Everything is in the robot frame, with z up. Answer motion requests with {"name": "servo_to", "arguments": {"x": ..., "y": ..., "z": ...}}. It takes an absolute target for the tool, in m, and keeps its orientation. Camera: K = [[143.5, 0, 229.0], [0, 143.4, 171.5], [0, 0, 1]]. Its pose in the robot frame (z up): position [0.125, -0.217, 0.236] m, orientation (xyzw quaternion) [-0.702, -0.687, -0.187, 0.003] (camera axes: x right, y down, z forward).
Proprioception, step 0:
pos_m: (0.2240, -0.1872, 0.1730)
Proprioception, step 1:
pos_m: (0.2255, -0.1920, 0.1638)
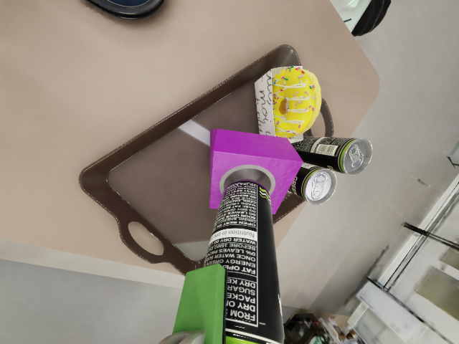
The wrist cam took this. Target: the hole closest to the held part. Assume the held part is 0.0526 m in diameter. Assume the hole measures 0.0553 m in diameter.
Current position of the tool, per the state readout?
(0.2255, -0.1920, 0.1638)
